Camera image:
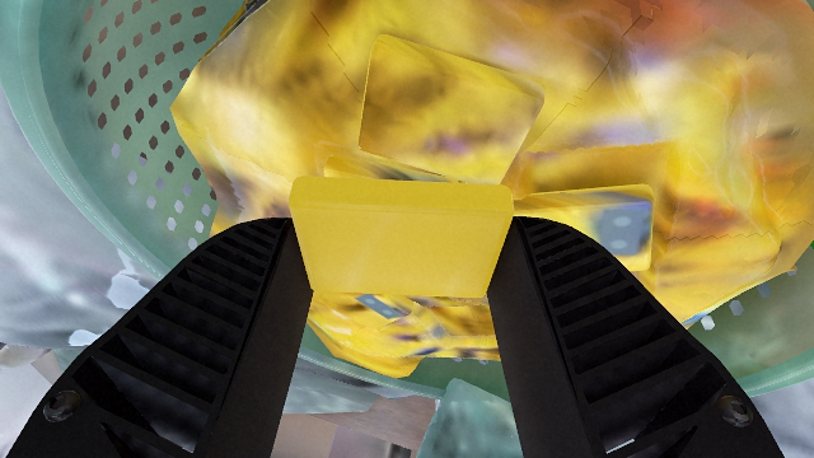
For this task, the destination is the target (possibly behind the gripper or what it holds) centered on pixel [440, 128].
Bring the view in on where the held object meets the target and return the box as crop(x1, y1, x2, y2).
crop(250, 0, 690, 440)
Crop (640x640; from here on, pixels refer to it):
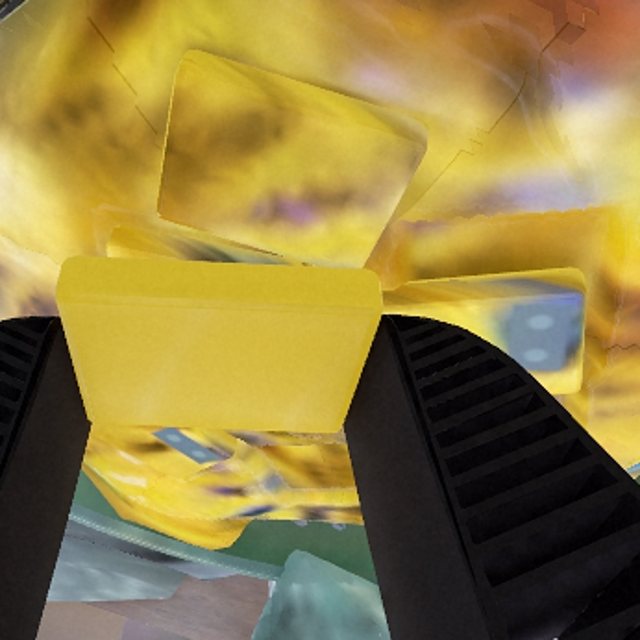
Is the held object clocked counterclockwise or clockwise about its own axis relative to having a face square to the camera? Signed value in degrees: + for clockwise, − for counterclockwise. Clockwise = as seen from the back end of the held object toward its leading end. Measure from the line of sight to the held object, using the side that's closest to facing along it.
-0.2
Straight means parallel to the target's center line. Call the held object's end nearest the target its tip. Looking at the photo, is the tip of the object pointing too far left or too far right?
It's pointing too far left.
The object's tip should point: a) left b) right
b
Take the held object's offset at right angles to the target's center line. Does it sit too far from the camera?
Yes.
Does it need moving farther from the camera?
No.
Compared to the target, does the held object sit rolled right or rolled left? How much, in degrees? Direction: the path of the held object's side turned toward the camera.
Left, 9.1°
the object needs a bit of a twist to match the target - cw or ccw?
cw
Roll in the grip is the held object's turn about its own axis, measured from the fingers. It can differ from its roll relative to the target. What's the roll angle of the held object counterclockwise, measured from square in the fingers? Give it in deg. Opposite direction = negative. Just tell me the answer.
-1.6
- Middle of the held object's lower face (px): [218, 335]
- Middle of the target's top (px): [276, 187]
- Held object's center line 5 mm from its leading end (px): [217, 363]
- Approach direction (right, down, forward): [0.22, -0.77, 0.60]
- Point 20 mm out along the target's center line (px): [253, 273]
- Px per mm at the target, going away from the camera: 4.7
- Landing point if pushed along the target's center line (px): [258, 197]
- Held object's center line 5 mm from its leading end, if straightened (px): [210, 363]
